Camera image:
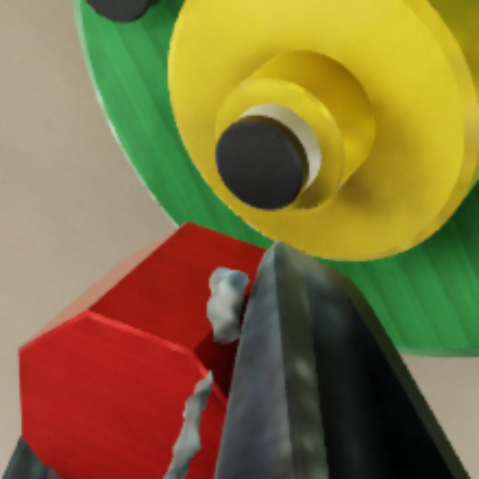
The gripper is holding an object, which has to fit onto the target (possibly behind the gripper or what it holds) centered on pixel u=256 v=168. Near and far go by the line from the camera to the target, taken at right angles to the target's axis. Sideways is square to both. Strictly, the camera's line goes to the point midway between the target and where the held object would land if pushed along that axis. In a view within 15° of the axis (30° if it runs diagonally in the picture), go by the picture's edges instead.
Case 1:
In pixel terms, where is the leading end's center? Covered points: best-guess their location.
(229, 340)
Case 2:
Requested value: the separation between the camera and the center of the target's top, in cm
10.8 cm
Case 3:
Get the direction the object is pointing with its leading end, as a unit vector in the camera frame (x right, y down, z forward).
[0.42, -0.51, 0.75]
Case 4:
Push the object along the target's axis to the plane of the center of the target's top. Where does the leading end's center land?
(276, 286)
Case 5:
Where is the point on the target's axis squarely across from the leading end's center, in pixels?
(205, 217)
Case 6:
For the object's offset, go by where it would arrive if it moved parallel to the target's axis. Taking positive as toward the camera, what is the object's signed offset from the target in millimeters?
-7.6 mm
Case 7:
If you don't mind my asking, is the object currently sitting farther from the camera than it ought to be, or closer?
farther
